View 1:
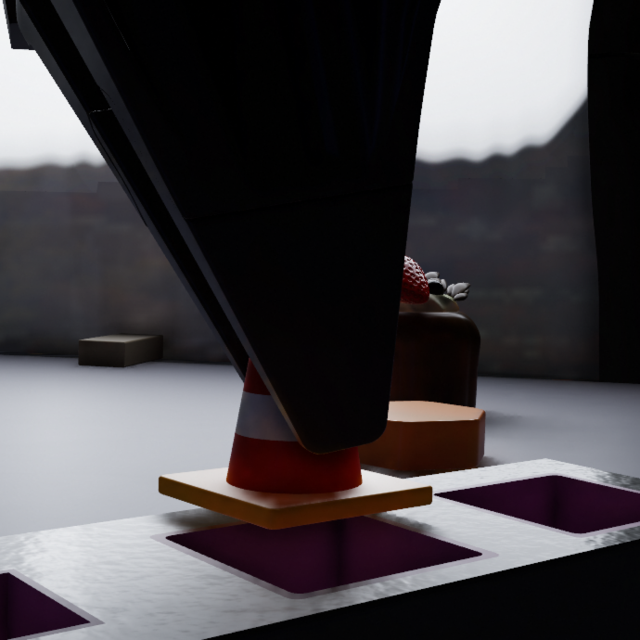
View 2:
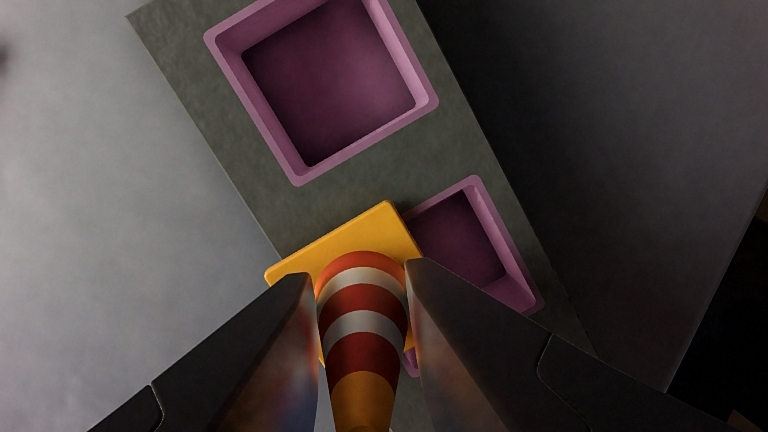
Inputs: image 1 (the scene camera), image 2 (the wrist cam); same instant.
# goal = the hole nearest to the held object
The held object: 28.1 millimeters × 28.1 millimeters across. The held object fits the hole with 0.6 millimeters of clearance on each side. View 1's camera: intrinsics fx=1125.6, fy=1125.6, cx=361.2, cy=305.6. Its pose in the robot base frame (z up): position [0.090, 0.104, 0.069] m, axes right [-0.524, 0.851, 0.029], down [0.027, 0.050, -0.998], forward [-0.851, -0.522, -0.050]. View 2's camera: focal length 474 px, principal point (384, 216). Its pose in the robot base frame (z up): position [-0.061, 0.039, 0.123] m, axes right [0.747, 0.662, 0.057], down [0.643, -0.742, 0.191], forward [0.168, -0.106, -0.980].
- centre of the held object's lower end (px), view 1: (294, 498)
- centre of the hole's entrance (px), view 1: (321, 545)
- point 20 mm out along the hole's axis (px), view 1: (326, 387)
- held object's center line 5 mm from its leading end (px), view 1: (294, 463)
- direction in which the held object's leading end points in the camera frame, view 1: [-0.02, 1.00, 0.03]
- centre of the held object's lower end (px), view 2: (363, 293)
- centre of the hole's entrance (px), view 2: (443, 280)
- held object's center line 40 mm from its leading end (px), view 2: (362, 417)
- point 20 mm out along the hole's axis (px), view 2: (465, 319)
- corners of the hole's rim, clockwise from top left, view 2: (344, 255), (473, 182), (537, 303), (415, 370)
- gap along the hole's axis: 2.3 mm
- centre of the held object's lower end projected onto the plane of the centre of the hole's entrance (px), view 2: (363, 289)
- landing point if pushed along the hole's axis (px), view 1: (293, 515)
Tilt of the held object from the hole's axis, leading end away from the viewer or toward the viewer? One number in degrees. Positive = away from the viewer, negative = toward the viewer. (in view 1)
-1
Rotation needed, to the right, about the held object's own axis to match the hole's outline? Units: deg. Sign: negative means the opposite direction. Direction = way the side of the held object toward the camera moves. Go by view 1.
-1
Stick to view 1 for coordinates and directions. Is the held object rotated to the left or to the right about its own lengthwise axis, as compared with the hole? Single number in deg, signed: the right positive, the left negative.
1
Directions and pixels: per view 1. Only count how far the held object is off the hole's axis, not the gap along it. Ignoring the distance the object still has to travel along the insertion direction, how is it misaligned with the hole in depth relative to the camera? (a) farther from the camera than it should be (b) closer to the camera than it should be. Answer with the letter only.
a
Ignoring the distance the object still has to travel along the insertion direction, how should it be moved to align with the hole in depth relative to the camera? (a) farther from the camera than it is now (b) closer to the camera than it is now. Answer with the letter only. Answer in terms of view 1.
b
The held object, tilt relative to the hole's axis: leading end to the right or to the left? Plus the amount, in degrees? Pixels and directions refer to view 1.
0°
